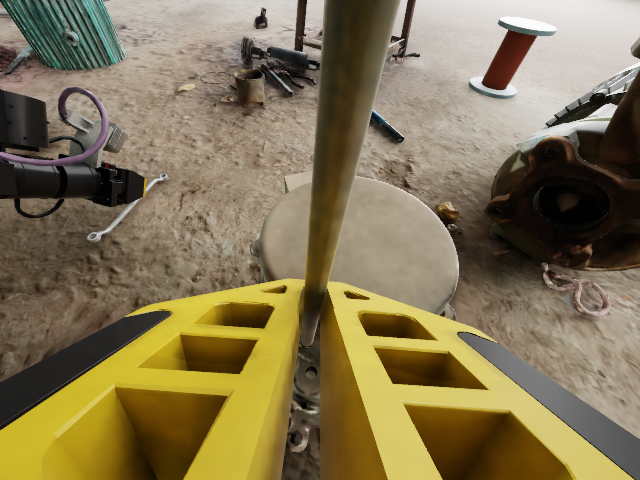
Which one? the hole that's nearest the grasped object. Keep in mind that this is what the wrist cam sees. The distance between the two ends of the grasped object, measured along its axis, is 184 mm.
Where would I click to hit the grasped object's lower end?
(306, 343)

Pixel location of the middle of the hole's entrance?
(311, 372)

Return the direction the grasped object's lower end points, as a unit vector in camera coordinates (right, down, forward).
[-0.08, 0.55, 0.83]

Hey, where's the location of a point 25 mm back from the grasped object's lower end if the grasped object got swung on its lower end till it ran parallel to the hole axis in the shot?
(308, 324)

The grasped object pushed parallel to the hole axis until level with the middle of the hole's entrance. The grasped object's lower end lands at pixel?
(305, 355)

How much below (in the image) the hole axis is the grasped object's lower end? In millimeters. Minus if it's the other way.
-8.0

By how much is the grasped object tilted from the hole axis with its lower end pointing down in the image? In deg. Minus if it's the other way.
-5

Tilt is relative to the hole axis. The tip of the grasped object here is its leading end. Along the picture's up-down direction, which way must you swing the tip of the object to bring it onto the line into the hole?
Downward

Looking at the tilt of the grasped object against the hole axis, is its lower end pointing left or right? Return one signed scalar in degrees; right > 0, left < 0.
-1
